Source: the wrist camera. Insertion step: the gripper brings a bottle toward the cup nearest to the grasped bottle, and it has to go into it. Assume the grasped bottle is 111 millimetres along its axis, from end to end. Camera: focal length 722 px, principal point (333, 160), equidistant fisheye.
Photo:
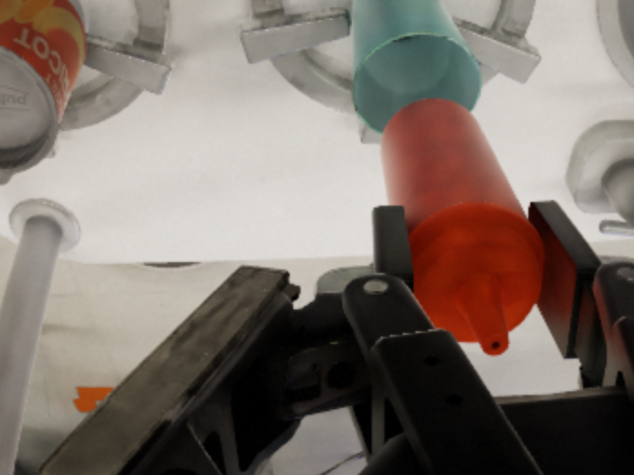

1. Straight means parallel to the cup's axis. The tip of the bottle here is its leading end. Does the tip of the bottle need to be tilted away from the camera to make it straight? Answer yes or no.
no

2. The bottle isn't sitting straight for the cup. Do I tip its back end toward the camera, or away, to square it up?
Away

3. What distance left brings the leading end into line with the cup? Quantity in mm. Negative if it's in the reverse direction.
-0.5
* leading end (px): (432, 147)
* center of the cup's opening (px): (417, 89)
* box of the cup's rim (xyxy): [354, 35, 479, 138]
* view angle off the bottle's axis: 21°
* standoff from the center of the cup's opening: 34.4 mm
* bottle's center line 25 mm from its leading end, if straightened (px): (445, 197)
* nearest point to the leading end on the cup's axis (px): (433, 146)
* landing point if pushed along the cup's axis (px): (416, 89)
